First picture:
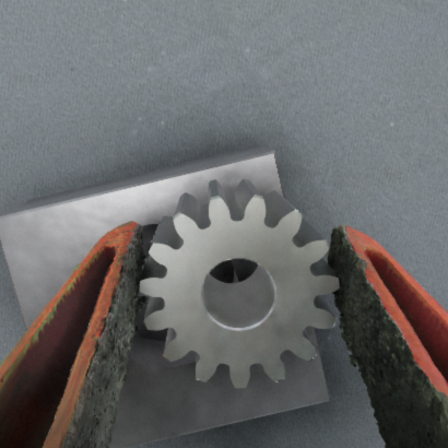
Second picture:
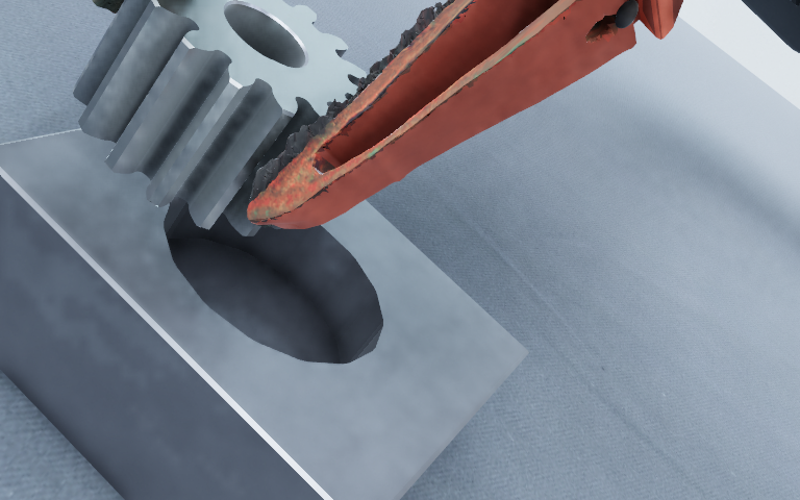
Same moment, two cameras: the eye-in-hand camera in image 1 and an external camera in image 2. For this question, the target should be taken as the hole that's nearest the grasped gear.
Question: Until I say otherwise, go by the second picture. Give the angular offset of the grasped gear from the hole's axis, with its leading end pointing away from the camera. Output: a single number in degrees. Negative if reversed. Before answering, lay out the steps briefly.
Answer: Leading end at (190, 145)
20 mm back along its center line: (250, 58)
If it were straight, that would be at (247, 53)
The difference has a component of 1.4 px nearer to the camera
At about 2.42 px/mm, that's 1.4 / 2.42 = 0.6 mm
Its back end leans asin(0.6 / 20) = 2° that way, so its leading end points further from the camera
=> +2

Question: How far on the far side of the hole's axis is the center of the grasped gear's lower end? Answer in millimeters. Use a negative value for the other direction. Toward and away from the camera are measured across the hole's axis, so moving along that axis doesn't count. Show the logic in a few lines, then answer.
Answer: The second picture: leading end at (190, 145), hole at (279, 268)
The first picture: leading end at (230, 255), hole at (165, 296)
Let g be the gap along the axis, d the offset away from the second picture's camera, and s the offset to the right in the second picture
s ≈ -25.0 mm
In the second picture it looks 8.3 mm out along the axis: 0.85 g + 0.53 d + 0.04 s = 8.3
In the first picture it looks 16.5 mm across the axis (right is positive): 0.64 d - 0.77 s = 16.5
Solving: g = 13.6 mm, d = -4.3 mm
=> -4.3
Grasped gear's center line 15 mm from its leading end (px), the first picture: (235, 276)
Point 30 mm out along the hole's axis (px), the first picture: (159, 350)
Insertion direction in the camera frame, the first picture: [-0.02, -0.11, 0.99]
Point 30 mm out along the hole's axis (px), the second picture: (366, 148)
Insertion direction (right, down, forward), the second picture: [-0.56, 0.70, 0.45]
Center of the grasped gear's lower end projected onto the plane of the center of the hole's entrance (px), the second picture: (155, 202)
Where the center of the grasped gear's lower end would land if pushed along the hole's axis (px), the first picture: (225, 241)
